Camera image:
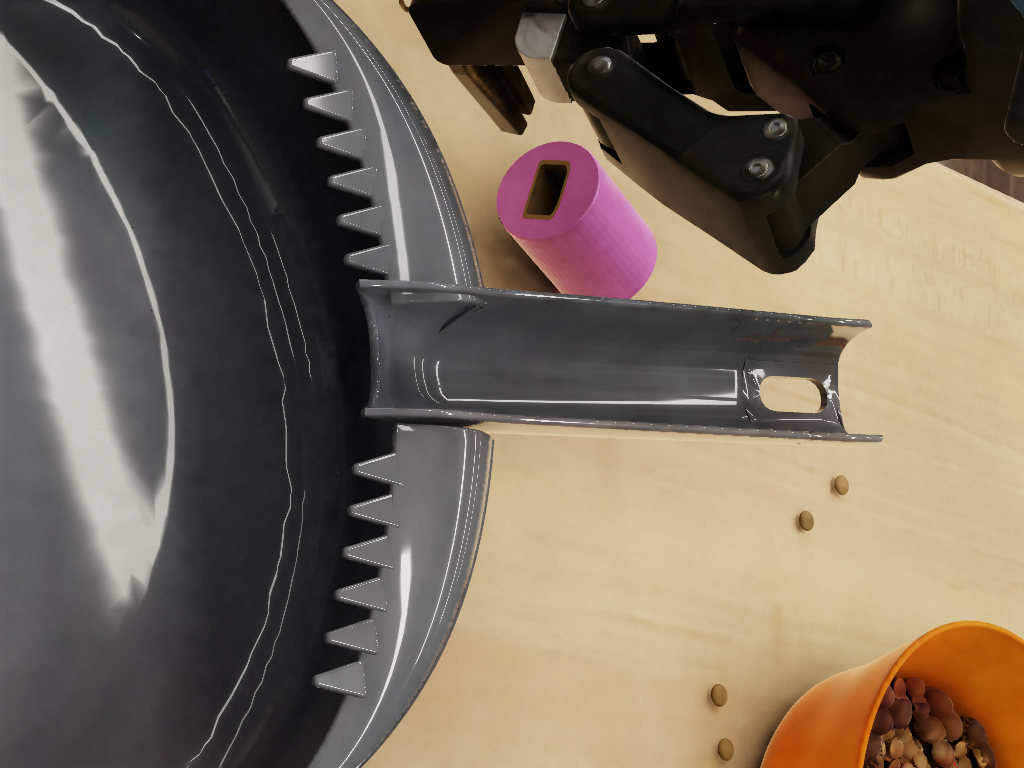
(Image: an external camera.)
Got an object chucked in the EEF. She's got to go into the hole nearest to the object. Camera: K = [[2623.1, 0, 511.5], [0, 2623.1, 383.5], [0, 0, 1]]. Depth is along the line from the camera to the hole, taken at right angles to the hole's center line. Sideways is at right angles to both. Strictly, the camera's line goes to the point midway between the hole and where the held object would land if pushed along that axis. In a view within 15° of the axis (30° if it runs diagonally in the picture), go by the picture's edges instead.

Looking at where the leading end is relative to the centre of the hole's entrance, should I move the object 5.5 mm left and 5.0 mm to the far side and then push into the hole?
Not yet. Tilt the object's rear end 5.4° left and 4.5° to the far side, pivoting on its leading end. Twist it 6.6° counterclockwise, as seen from its rear end. Then make that move, and guide it straight in.
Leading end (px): (519, 119)
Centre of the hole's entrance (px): (547, 189)
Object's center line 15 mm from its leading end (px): (499, 85)
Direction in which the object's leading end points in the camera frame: [0.31, 0.45, 0.84]
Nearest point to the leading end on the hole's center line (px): (491, 122)
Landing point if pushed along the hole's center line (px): (573, 187)
